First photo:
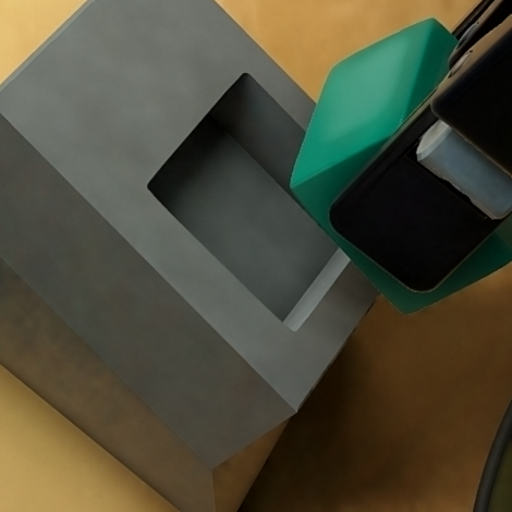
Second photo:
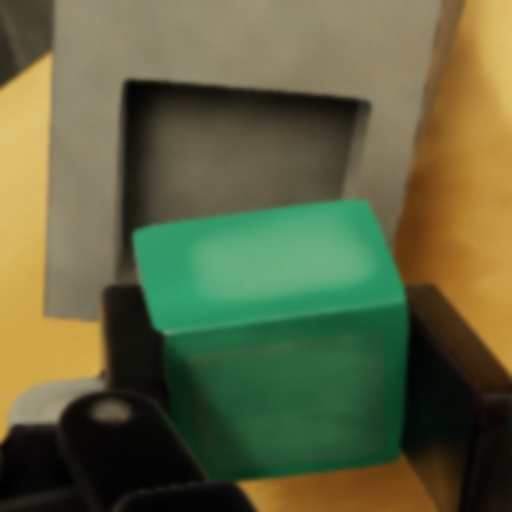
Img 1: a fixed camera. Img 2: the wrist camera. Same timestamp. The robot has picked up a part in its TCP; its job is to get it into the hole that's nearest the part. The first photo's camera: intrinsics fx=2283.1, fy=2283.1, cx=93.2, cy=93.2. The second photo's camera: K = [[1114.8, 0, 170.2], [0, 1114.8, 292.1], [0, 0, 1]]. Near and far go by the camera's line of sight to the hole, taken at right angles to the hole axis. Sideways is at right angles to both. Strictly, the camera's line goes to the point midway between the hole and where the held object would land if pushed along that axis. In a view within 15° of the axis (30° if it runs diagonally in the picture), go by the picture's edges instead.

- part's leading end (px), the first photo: x=365, y=191
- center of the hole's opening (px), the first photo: x=268, y=199
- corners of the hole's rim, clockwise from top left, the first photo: x=245, y=69, x=385, y=212, x=293, y=337, x=142, y=184
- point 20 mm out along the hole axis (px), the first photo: x=334, y=146
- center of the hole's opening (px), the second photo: x=234, y=195
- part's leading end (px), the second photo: x=254, y=294
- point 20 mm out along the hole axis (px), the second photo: x=233, y=250
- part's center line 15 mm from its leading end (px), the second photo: x=268, y=361
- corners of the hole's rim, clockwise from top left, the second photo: x=122, y=75, x=373, y=99, x=336, y=305, x=108, y=283
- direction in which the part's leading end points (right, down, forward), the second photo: [-0.07, -0.66, 0.75]
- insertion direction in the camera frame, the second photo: [0.05, -0.47, 0.88]
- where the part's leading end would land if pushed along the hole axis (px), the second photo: x=253, y=254
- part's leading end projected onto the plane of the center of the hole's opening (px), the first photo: x=319, y=226
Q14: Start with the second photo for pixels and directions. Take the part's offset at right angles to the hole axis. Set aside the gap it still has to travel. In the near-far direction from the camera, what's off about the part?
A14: It's too far from the camera.
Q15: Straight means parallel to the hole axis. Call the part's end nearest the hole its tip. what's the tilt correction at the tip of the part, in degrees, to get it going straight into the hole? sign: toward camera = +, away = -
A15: -13°
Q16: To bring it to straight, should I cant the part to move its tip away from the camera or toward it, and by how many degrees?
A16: Tip away from the camera, 13°
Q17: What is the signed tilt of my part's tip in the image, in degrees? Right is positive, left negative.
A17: -7°
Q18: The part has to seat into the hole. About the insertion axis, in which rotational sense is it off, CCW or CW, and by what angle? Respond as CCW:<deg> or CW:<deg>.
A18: CCW:10
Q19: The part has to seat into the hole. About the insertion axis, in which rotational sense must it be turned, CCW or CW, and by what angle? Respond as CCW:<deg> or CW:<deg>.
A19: CW:10
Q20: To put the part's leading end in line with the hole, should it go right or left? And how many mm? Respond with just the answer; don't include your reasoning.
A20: left, 3.1 mm
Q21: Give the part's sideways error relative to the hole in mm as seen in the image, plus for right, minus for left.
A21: +3.1 mm
